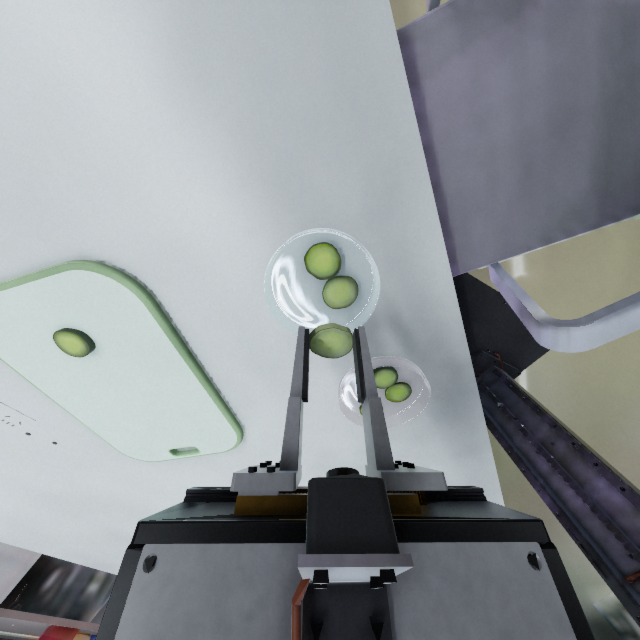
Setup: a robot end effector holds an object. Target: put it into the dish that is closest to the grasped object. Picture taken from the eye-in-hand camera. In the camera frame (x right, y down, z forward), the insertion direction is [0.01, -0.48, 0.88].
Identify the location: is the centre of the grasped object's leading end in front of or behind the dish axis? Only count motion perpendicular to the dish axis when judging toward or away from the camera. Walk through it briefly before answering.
Leading end at (330, 338), dish at (321, 293)
Gap along the axis ≈ 37.2 mm
Pushed straight in, it lands at (328, 315)
Its miss has a component of 22.6 px away from the viewer
Scale that way ≈ 1.06 px/mm
Offset = 22.6 / 1.06 = 21.3 mm
=> Behind
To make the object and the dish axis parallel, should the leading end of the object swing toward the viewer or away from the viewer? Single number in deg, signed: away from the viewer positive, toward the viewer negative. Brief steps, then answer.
If it were straight, the object would be seen about 34° from end-on
It's seen about 43° from end-on
Its tail end leans 43 - 34 = 9° away from the viewer, so its leading end points toward the viewer
=> +9
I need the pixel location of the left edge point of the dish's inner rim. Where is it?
(266, 295)
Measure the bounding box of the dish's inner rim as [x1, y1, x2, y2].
[265, 232, 377, 339]
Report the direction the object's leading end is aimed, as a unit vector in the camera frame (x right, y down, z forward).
[-0.01, -0.62, 0.79]
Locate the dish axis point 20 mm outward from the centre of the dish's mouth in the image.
(321, 302)
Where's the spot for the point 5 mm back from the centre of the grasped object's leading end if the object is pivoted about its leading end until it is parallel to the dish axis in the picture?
(330, 342)
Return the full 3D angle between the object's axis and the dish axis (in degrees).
10
